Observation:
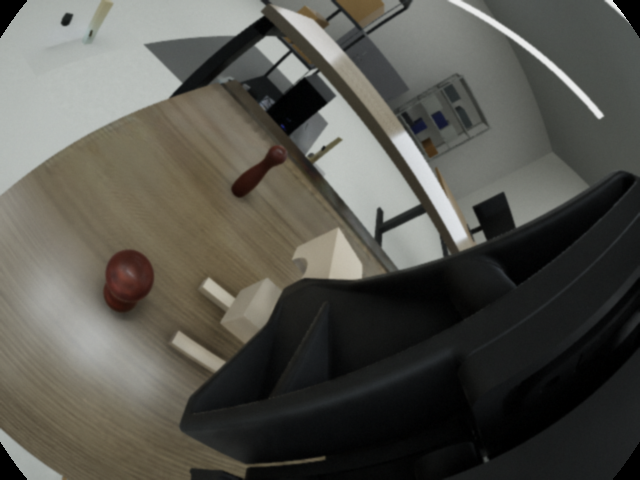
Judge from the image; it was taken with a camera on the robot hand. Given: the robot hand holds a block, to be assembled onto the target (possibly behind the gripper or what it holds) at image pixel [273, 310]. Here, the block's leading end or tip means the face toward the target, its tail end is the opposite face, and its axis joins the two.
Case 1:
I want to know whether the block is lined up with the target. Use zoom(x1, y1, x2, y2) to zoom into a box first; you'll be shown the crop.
zoom(170, 200, 340, 370)
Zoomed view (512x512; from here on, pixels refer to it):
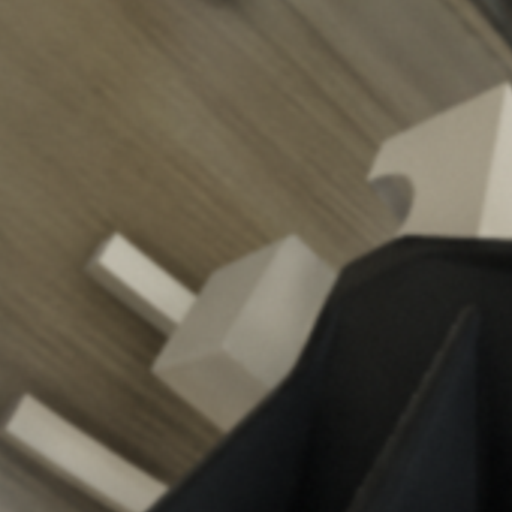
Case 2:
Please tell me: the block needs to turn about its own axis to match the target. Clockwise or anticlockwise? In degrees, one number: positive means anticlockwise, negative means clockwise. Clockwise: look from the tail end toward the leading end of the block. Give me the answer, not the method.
1
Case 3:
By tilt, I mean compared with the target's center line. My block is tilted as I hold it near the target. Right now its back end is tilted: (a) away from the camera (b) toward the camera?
a
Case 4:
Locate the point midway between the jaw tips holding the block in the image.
[433, 319]
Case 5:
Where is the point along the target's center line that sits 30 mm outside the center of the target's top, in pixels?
[422, 294]
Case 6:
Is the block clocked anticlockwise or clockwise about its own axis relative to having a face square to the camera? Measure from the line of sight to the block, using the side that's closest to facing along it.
Anticlockwise
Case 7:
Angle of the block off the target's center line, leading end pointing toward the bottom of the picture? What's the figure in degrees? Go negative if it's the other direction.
1
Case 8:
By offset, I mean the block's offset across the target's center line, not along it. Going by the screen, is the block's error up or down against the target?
The error is up on the screen.
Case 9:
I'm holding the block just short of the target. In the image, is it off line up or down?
up
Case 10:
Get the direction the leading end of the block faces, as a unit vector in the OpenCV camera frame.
[-0.84, 0.40, 0.37]
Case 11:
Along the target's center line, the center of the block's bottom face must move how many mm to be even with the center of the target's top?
21.0 mm
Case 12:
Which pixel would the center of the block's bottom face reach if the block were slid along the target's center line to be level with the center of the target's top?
[316, 321]
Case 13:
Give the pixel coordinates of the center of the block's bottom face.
[390, 295]
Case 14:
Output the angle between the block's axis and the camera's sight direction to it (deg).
59
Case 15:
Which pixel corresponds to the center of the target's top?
[311, 331]
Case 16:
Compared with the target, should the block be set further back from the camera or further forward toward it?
Further forward
